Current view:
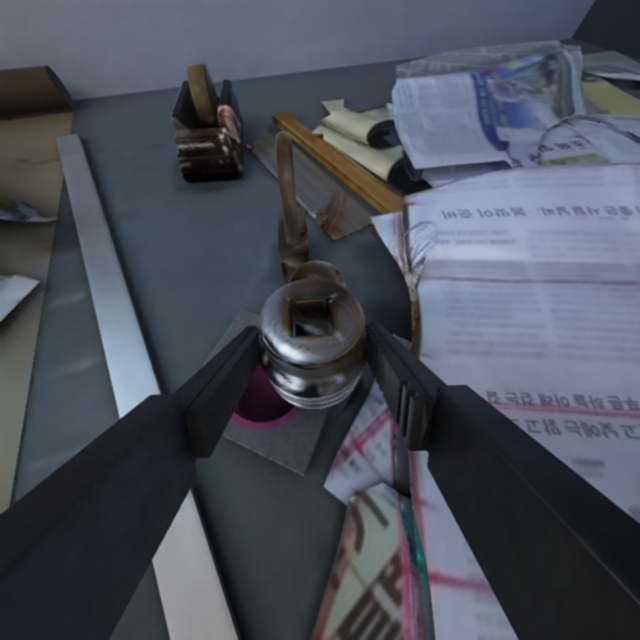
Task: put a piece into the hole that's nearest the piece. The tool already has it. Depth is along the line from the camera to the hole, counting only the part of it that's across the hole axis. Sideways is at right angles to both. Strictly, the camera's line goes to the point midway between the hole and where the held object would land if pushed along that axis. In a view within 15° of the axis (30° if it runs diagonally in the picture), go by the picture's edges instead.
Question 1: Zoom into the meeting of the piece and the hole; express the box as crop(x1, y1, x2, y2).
crop(230, 220, 550, 540)
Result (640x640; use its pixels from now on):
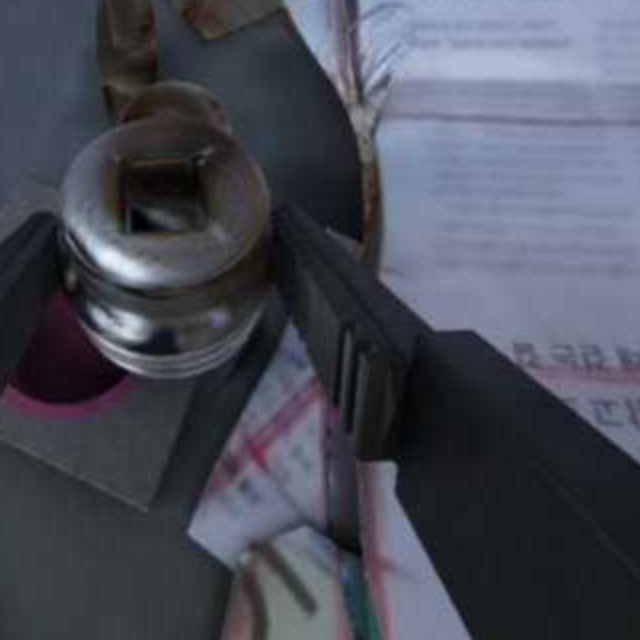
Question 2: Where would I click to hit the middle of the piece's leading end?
(168, 282)
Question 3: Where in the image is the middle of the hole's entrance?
(70, 317)
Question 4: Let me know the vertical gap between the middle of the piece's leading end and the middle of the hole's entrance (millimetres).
25 mm
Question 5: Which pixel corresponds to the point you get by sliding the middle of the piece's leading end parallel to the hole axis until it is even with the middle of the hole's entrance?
(168, 311)
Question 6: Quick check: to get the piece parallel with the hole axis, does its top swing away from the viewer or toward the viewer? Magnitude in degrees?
toward, 4 deg
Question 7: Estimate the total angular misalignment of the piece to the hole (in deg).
4 deg
